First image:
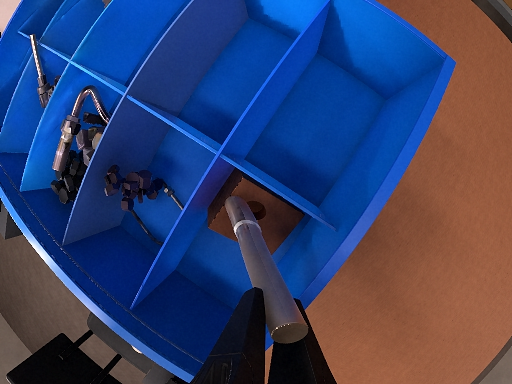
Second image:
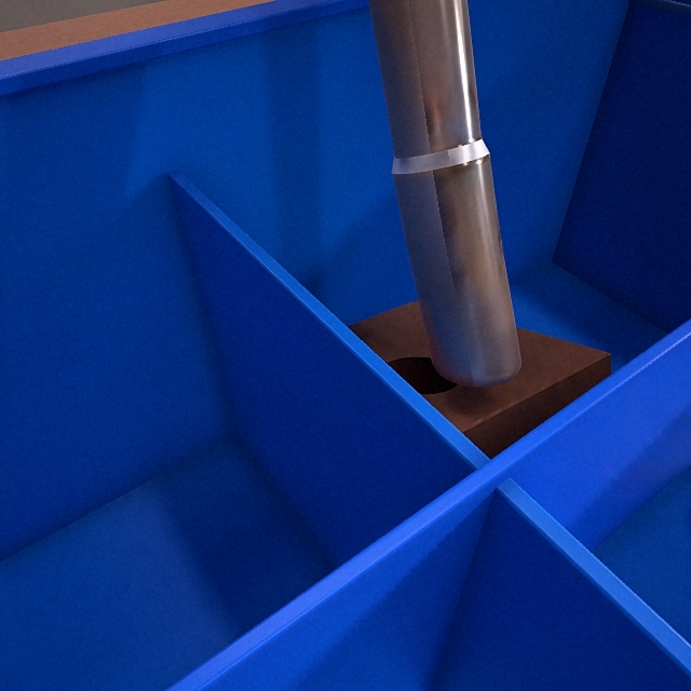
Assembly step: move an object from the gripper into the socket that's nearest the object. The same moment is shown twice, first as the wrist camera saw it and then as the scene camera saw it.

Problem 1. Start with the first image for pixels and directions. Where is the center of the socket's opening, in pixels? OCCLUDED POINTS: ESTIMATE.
[254, 210]
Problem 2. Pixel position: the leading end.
[236, 204]
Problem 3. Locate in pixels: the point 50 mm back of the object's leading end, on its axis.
[248, 234]
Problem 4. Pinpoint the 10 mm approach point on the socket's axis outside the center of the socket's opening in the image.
[256, 215]
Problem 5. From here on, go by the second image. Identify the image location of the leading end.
[476, 370]
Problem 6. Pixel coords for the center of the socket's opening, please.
[418, 374]
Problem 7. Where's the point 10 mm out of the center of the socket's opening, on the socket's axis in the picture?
[413, 337]
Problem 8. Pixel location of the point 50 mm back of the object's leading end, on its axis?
[437, 129]
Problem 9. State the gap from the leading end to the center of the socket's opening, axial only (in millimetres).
7 mm
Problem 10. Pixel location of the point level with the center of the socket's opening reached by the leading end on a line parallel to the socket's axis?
[479, 399]
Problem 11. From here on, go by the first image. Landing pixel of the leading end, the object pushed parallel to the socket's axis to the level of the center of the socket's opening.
[235, 200]
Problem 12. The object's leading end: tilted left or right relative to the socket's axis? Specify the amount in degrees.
Left, 4°
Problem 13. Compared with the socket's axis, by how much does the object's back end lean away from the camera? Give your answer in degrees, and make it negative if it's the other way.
-1
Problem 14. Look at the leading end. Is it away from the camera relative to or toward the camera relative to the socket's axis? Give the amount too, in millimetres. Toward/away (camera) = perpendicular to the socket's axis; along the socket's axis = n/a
Toward, 15 mm
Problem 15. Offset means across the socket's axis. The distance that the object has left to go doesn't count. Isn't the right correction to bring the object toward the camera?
No
